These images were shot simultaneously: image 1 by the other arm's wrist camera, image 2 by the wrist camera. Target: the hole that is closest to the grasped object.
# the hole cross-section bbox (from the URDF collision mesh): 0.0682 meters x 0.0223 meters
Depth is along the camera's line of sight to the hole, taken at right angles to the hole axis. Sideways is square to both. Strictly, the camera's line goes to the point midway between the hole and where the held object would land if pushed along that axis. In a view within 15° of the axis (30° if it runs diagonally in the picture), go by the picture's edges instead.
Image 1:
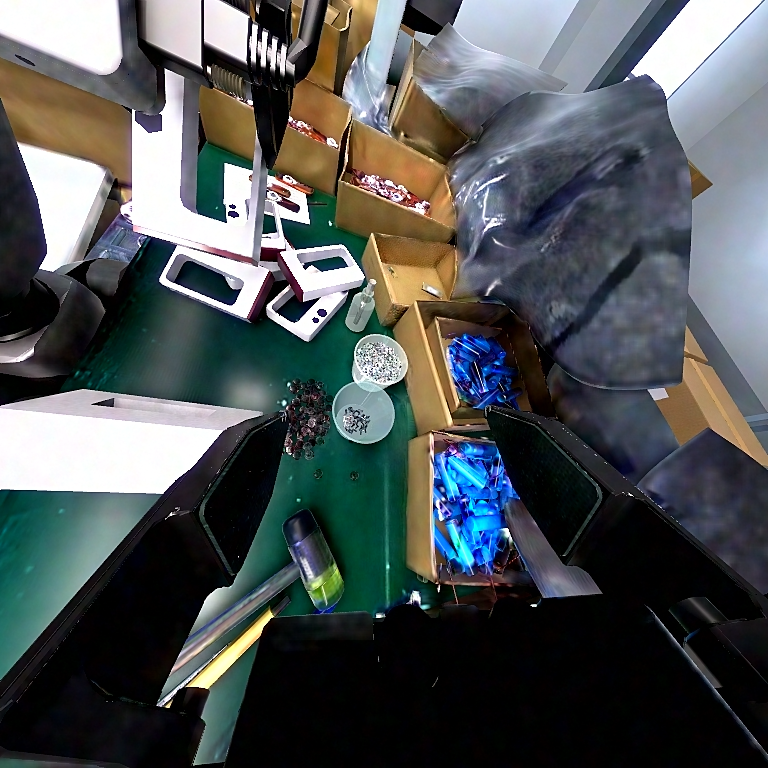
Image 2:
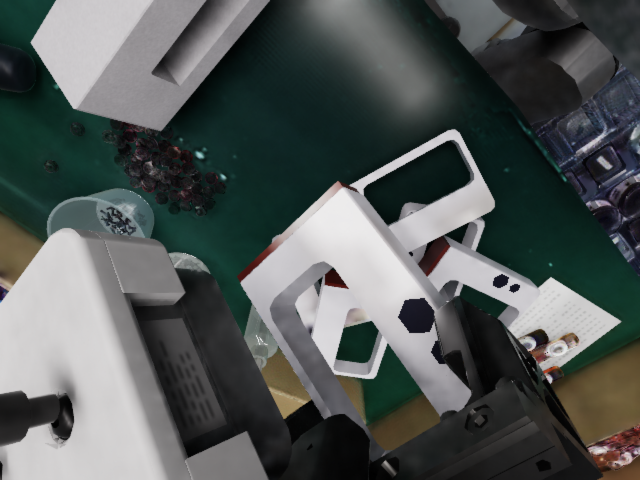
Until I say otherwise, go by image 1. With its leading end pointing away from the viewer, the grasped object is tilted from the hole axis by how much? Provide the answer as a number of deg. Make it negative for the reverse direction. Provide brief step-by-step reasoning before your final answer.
Leading end at x=202, y=251
50 mm back along its center line: x=205, y=166
If it were straight, that would be at x=213, y=174
The difference has a component of 4.8 px toward the viewer
At about 0.7 px/mm, that's 4.8 / 0.7 = 6.9 mm
Its tail end leans asin(6.9 / 50) = 8° that way, so its leading end points away from the viewer
Final answer: +8

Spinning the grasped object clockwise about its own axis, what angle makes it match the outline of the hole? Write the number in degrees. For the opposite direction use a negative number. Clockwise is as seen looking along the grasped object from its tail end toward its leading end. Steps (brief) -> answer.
Across its leading end, its midline runs from x=143, y=235 to x=255, y=265
Matched to the hole, that would run from x=143, y=235 to x=254, y=265
So it's rolled about 0°
Final answer: 0

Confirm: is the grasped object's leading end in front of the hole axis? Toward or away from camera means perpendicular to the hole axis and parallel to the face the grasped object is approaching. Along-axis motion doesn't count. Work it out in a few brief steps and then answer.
Image 1: leading end at x=202, y=251, hole at x=160, y=407
Image 2: leading end at x=295, y=233, hole at x=203, y=32
Let g be the gap along the axis, d the offset away from image 1's camera, and s the offset to the right in image 1
s ≈ 11.8 mm
In image 1 it looks 107.4 mm out along the axis: 0.96 g + 0.29 d - 0.01 s = 107.4
In image 2 it looks -22.1 mm across the axis (right is positive): 0.61 d - 0.79 s = -22.1
Solving: g = 118.3 mm, d = -20.9 mm
Final answer: Yes

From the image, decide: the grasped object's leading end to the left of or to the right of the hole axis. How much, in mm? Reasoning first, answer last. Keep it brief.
Leading end at x=202, y=251, hole at x=160, y=407
Gap along the axis ≈ 118.6 mm
Pushed straight in, it lands at x=180, y=416
Its miss has a component of 20.9 px to the right
Scale that way ≈ 1.77 px/mm
Offset = 20.9 / 1.77 = 11.8 mm
Final answer: Right, 11.8 mm

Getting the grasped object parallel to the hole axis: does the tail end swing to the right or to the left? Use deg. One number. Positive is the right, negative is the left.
+5

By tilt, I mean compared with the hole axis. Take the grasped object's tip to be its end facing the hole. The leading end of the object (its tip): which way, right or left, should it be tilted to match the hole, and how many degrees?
Left, 5°
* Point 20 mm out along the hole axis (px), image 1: x=163, y=382
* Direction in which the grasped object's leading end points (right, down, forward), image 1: [-0.23, 0.94, 0.26]
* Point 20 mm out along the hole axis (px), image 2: x=224, y=59
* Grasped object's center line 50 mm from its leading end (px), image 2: x=358, y=326
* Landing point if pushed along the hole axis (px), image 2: x=161, y=49

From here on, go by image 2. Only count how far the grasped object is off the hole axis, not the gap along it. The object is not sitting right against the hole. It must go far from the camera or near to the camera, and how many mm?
Far from the camera, by 8.0 mm.

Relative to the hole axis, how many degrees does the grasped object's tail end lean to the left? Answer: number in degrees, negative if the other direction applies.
+1
